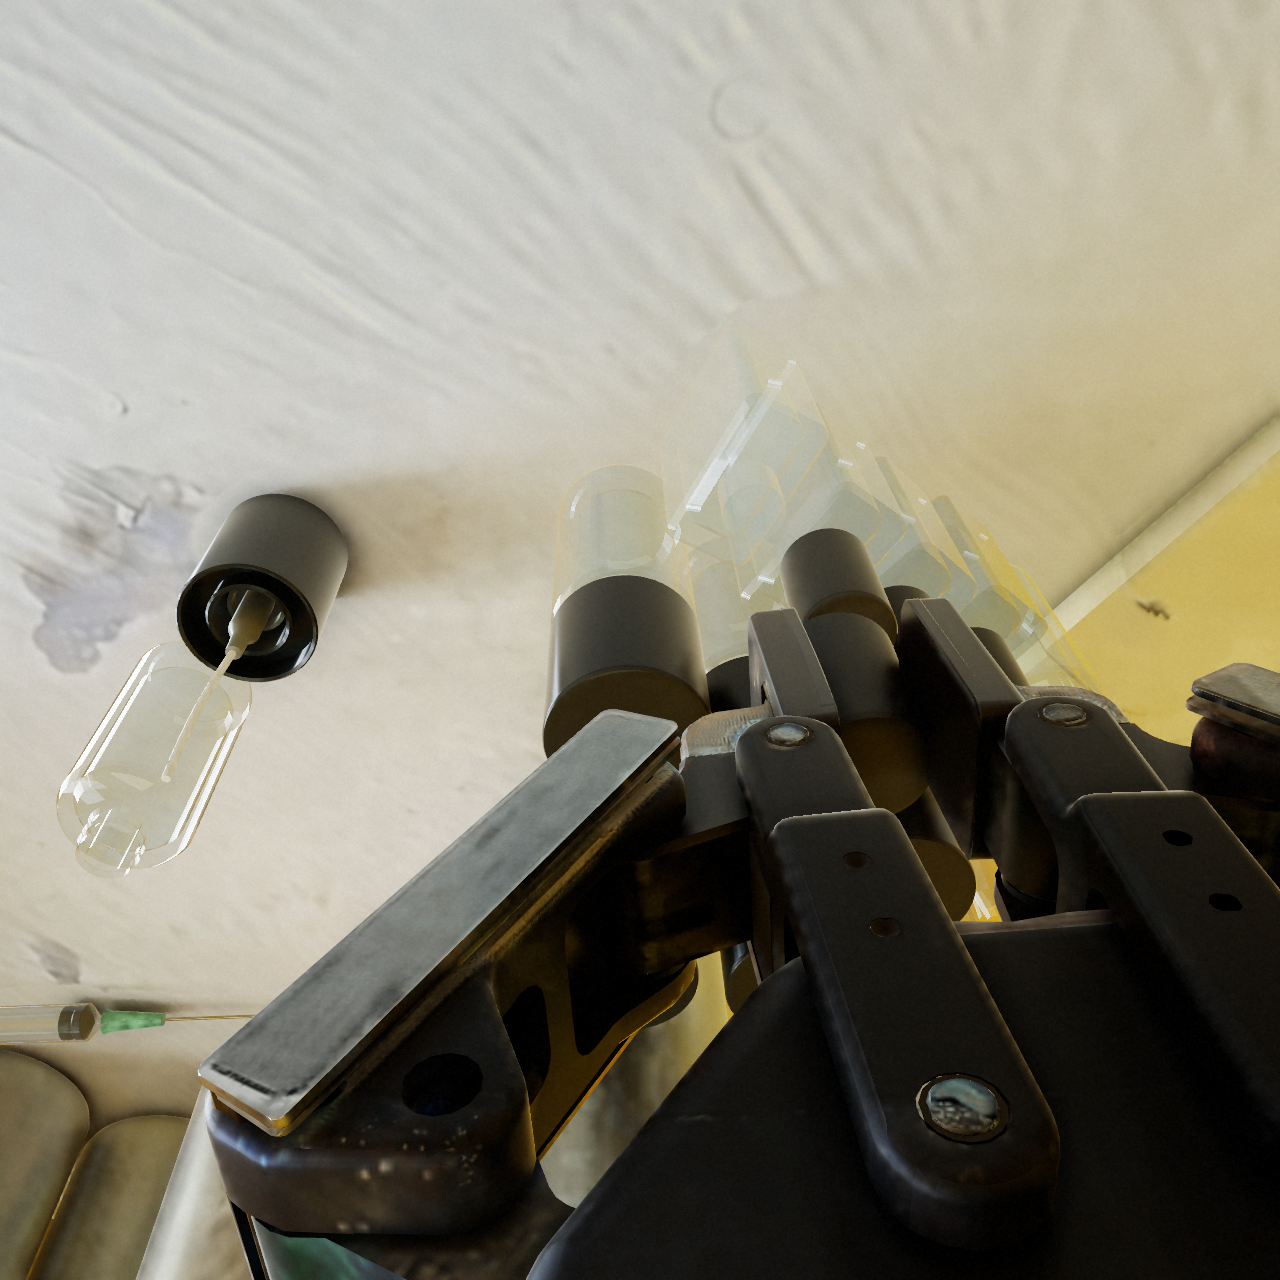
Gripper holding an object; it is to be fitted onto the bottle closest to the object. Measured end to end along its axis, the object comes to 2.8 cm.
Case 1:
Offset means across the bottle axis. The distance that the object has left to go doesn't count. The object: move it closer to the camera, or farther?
Closer
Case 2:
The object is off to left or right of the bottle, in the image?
Right
